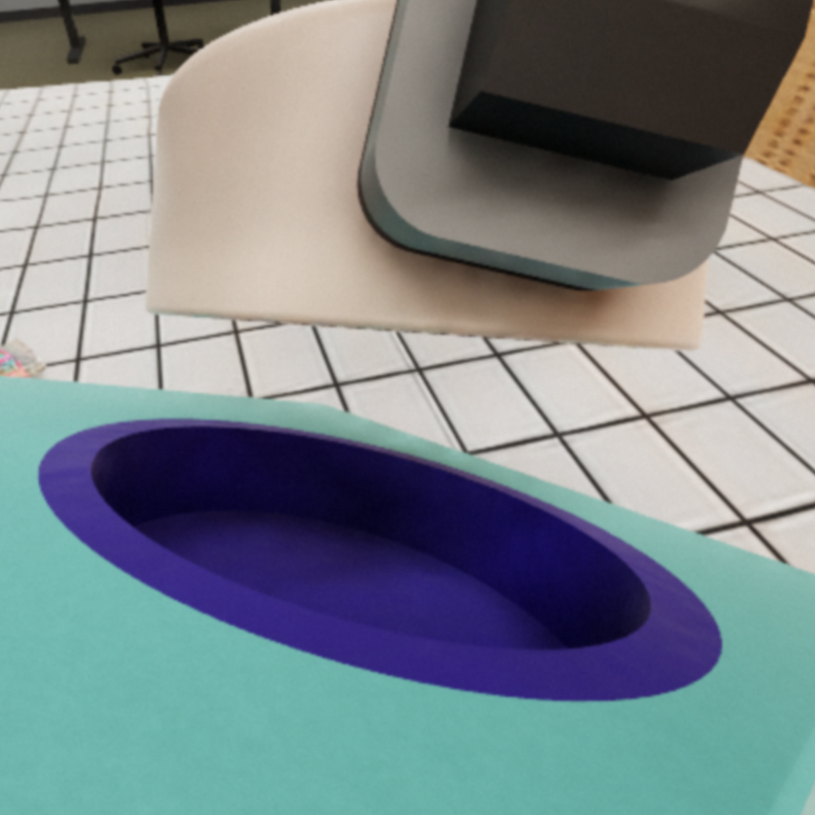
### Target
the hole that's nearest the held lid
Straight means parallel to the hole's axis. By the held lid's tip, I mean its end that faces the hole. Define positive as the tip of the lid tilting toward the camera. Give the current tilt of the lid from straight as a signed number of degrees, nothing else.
-1.6
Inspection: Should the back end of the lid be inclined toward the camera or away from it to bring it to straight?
The back end should be inclined 1.6° away from the camera.
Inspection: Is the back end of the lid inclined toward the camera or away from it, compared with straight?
The back end is inclined 1.6° toward the camera.
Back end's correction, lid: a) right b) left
a
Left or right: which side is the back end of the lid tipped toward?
Left
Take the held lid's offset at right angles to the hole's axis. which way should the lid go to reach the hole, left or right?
left
